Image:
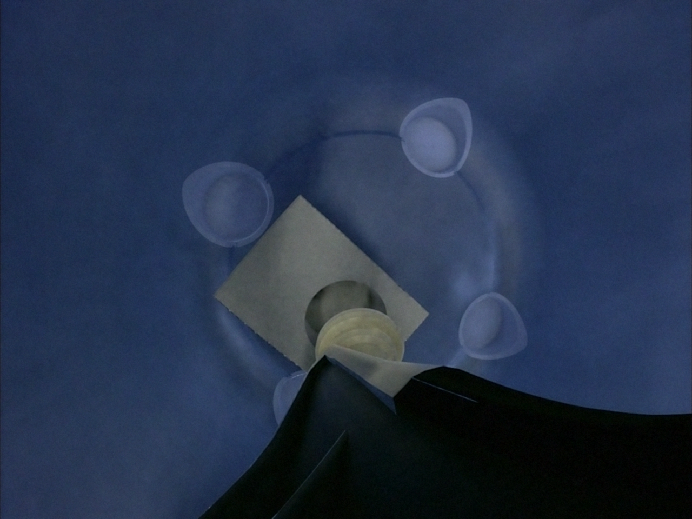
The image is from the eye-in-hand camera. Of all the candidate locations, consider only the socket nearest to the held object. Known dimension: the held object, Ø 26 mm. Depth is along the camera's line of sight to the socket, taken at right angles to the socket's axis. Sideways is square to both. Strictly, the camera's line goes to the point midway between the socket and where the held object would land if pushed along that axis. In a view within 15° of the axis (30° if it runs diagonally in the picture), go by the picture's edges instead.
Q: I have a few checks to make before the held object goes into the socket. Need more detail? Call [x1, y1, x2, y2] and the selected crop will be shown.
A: [280, 240, 460, 420]
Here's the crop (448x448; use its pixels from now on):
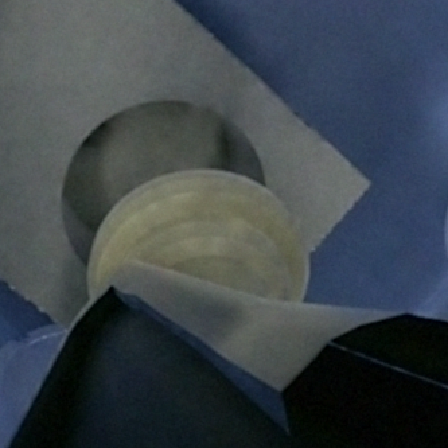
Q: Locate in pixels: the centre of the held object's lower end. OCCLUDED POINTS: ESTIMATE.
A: (197, 265)
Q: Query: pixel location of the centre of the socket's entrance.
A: (165, 202)
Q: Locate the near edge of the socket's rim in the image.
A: (118, 111)
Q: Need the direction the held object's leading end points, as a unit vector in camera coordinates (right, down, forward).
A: [-0.05, -0.22, 0.97]
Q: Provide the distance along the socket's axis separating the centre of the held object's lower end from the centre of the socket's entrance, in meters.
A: 0.022
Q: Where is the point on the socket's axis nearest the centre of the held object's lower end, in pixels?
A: (193, 253)
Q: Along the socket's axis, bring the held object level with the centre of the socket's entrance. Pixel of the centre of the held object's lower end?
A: (169, 213)
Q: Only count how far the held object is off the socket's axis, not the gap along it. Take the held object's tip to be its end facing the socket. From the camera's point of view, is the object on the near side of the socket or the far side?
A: The far side.
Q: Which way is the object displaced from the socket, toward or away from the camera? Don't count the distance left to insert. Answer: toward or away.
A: away
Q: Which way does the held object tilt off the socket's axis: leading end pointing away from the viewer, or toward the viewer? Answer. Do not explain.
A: Toward
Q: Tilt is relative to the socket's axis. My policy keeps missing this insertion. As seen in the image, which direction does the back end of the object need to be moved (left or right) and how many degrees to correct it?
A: Right, 8 degrees
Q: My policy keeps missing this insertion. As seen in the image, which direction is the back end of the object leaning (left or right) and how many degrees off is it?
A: Left, 8 degrees
